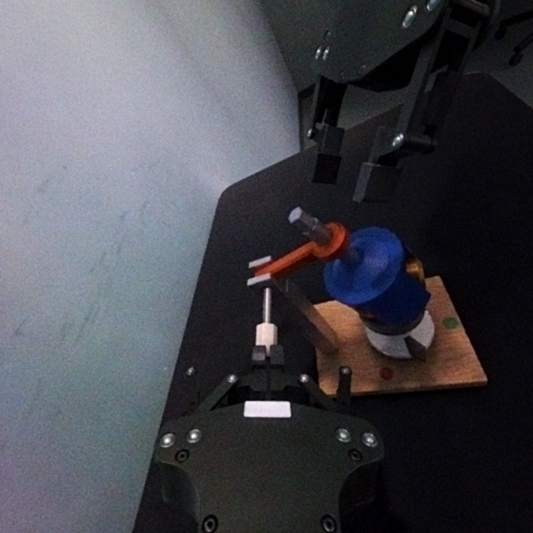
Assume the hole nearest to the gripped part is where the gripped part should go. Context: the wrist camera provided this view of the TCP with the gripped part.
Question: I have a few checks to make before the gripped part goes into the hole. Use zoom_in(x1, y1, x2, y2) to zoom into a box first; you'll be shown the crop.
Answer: zoom_in(210, 260, 310, 360)
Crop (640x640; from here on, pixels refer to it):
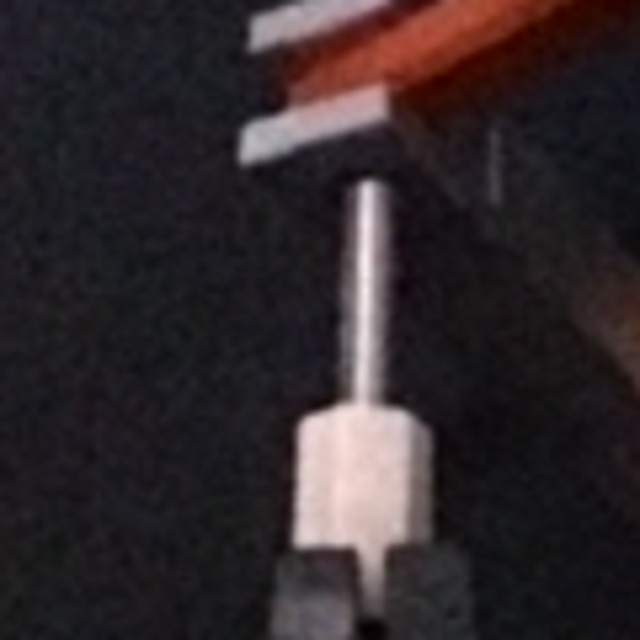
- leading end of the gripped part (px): (372, 186)
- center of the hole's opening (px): (353, 184)
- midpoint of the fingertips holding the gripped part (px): (371, 603)
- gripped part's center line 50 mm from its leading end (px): (360, 635)
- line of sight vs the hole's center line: 58°
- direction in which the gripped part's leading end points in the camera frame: [0.03, -0.87, 0.49]
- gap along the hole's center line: 2.8 mm
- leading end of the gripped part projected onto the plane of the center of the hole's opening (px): (373, 166)
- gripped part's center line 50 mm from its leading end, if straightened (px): (357, 617)
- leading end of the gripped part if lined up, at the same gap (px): (352, 204)
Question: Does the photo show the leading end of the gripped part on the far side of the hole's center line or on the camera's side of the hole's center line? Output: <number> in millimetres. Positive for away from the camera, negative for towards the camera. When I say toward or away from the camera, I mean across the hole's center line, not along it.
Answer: -4.1
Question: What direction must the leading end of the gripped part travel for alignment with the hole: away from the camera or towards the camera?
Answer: away
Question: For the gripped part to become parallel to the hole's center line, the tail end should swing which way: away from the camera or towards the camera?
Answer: towards
